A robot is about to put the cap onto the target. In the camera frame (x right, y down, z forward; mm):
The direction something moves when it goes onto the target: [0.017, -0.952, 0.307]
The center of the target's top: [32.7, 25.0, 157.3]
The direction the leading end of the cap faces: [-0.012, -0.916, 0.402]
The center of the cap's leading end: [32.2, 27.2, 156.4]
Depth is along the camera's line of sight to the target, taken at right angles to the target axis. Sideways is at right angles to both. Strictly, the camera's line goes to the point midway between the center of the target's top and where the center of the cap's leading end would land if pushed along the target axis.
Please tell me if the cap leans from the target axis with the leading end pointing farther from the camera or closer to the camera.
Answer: Farther
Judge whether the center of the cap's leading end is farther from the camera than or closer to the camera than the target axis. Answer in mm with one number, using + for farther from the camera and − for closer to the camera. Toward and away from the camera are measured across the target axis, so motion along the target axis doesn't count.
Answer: 0
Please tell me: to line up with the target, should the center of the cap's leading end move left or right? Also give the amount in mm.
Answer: 0 mm
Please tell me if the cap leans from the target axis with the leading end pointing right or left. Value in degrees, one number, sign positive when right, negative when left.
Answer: -3
